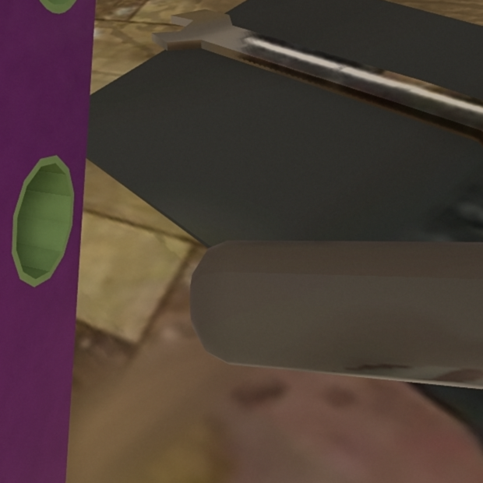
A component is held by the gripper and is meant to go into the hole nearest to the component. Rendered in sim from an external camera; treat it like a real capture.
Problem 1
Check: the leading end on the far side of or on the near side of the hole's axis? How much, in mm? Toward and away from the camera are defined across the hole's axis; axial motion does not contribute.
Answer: 8.1 mm to the far side

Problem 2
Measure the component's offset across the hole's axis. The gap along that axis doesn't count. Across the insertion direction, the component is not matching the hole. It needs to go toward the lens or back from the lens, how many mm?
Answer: Toward the lens, 8.1 mm.

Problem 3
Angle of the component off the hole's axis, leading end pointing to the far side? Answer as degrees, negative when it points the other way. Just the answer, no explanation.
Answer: -3

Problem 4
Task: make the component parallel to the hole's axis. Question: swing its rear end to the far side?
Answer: no

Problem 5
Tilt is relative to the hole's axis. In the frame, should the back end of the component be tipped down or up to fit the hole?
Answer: down

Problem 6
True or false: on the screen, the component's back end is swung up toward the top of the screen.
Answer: True
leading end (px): (189, 298)
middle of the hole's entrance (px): (45, 221)
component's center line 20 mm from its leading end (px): (327, 307)
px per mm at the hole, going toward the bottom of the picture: 5.6
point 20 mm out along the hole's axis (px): (156, 241)
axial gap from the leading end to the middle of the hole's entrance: 25.0 mm
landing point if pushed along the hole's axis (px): (55, 268)
